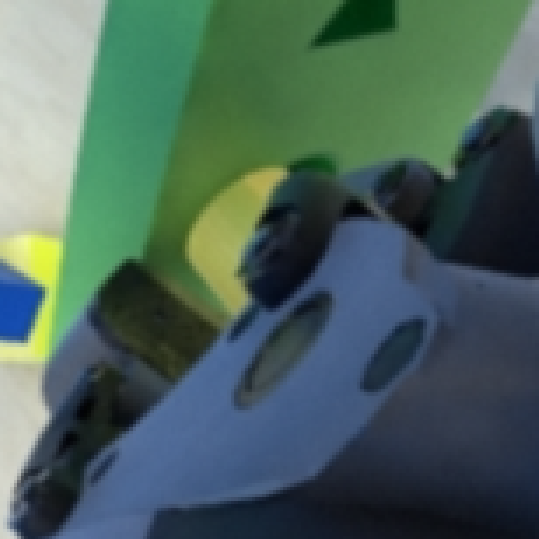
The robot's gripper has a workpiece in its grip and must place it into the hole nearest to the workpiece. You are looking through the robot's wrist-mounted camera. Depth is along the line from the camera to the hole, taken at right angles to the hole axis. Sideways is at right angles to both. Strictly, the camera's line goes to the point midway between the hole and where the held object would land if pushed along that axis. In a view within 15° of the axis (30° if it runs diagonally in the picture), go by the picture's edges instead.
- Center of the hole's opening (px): (286, 207)
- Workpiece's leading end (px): (242, 220)
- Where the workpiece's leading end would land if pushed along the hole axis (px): (240, 217)
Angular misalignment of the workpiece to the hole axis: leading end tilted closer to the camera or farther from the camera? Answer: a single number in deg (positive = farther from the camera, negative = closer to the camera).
+1
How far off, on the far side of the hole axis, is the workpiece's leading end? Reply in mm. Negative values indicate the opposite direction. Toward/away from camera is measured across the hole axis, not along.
-11.6
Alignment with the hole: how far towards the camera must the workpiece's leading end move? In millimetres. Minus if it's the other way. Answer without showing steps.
-11.6
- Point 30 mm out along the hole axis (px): (375, 298)
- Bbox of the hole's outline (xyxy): [234, 156, 335, 255]
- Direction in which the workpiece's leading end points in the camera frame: [-0.62, -0.55, 0.56]
